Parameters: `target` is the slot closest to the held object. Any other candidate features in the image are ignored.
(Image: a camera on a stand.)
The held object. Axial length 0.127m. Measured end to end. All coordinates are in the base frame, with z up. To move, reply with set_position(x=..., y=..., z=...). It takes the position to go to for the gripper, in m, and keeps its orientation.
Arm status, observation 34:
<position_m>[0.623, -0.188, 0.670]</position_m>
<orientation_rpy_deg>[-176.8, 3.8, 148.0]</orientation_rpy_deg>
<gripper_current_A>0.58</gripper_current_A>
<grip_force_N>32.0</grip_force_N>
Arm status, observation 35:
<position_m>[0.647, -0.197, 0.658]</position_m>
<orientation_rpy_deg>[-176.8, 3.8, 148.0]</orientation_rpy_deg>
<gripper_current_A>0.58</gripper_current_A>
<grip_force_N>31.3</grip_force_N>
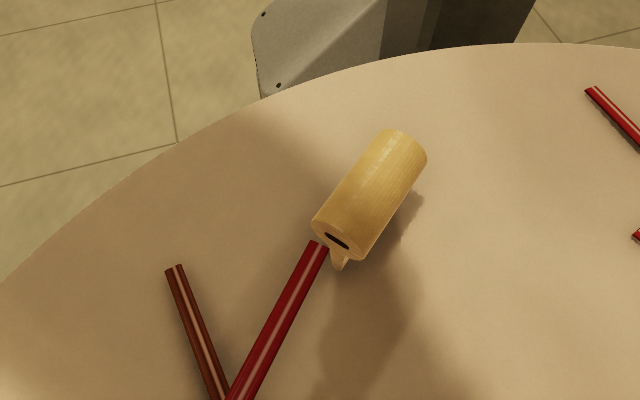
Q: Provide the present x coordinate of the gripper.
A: 0.647
